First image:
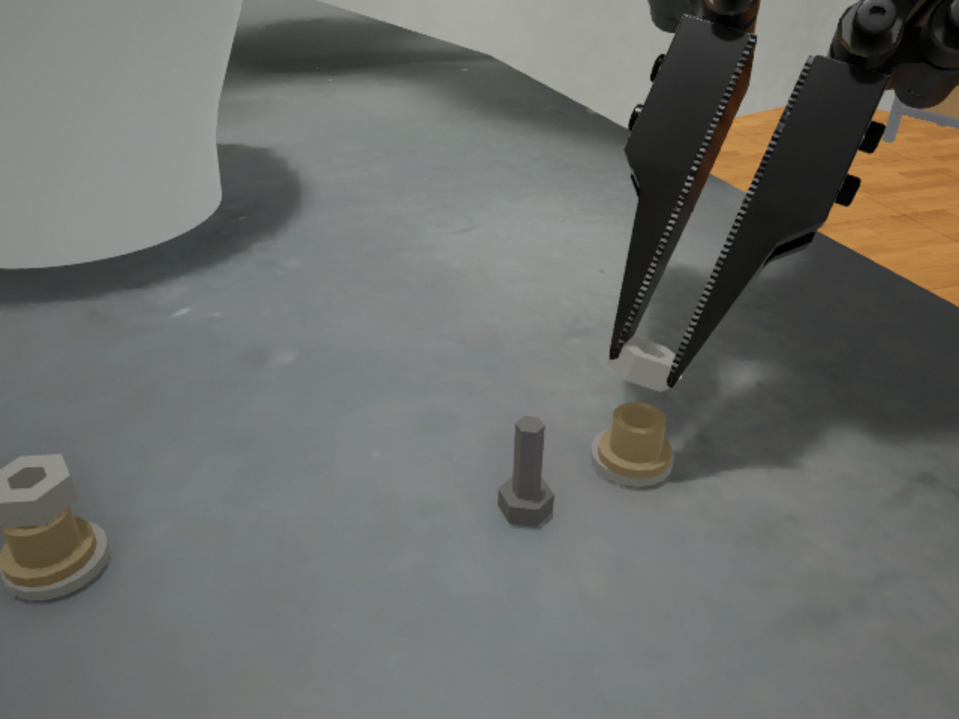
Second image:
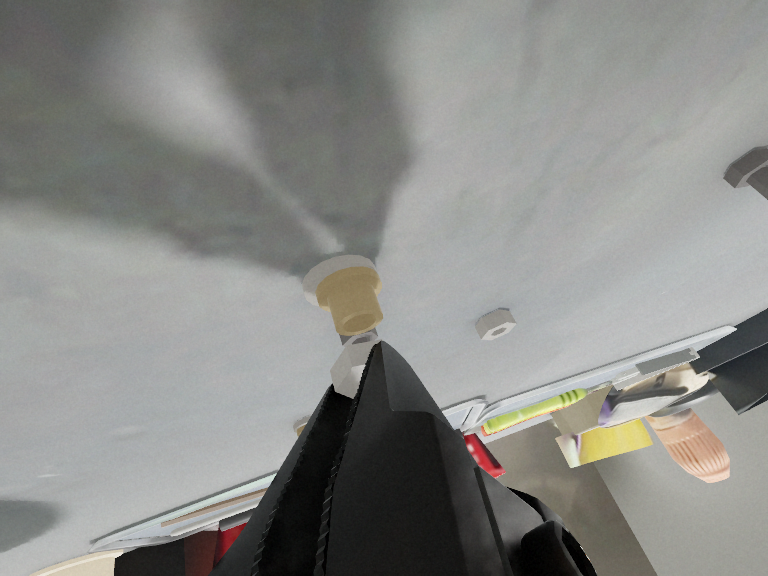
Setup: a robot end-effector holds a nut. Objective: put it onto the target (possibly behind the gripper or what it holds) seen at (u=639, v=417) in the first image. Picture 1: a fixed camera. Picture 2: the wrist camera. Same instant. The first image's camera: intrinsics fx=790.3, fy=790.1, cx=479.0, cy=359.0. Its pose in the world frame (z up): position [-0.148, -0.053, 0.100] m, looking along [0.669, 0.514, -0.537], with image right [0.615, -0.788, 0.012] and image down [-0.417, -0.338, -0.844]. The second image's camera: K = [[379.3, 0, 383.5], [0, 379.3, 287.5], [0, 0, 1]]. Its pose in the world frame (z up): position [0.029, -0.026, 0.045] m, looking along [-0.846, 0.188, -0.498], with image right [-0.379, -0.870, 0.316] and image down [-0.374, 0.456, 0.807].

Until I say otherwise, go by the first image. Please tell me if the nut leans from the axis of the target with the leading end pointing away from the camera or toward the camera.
toward
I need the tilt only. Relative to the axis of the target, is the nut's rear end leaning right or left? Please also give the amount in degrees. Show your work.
Leading end at (641, 375)
10 mm back along its center line: (661, 325)
If it were straight, that would be at (648, 327)
The difference has a component of 13.0 px right
At about 5.77 px/mm, that's 13.0 / 5.77 = 2.3 mm
Its rear end leans asin(2.3 / 10) = 13° that way, so its leading end points left
So: right, 13°
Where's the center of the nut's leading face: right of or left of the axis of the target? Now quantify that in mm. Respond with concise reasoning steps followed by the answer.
Leading end at (641, 375), target at (639, 417)
Gap along the axis ≈ 8.5 mm
Pushed straight on, it lands at (635, 412)
Its miss has a component of 4.7 px left
Scale that way ≈ 5.44 px/mm
Offset = 4.7 / 5.44 = 0.9 mm
So: left, 0.9 mm
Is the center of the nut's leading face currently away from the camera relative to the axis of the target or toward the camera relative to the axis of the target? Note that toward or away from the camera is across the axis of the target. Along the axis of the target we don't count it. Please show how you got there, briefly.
The first image: leading end at (641, 375), target at (639, 417)
The second image: leading end at (364, 363), target at (359, 323)
Let g be the gap along the axis, d the offset away from the first image's camera, and s the offset to the right in the first image
s ≈ -0.9 mm
In the first image it looks 7.7 mm out along the axis: 0.81 g + 0.58 d = 7.7
In the second image it looks 7.4 mm out along the axis: 0.9 g - 0.33 d - 0.29 s = 7.4
Solving: g = 8.5 mm, d = 1.5 mm
So: away
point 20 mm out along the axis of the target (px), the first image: (653, 324)
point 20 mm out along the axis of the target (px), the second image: (392, 421)
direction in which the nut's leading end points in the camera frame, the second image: [-0.27, -0.59, 0.76]
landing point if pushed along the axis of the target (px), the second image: (351, 324)
